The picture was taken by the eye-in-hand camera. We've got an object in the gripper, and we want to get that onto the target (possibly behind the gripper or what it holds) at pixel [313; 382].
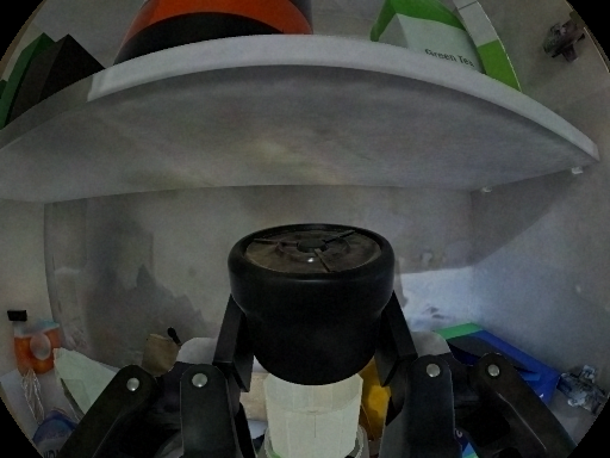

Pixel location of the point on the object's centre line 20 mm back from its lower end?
(313, 294)
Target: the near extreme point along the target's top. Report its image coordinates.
(313, 415)
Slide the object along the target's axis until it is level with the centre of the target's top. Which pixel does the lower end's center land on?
(314, 383)
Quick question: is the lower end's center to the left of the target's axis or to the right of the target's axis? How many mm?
0.5 mm right
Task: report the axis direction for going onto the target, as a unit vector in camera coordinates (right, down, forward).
[0.01, 1.00, -0.01]
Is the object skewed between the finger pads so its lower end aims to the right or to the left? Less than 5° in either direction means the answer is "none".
none
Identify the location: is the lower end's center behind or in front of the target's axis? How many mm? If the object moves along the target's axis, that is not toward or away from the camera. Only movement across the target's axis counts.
0.8 mm in front
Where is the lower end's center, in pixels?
(314, 338)
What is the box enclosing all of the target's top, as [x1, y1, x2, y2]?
[262, 359, 363, 414]
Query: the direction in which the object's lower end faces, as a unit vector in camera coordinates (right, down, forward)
[0.03, 0.96, 0.26]
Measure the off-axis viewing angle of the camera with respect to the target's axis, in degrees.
54
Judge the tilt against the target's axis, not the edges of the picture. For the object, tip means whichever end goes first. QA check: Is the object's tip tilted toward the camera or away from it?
The tip is tilted 16° away from the camera.
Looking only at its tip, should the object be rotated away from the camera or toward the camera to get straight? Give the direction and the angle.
Toward the camera, 16°
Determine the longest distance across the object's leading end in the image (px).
124
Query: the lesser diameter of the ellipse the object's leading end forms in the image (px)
81
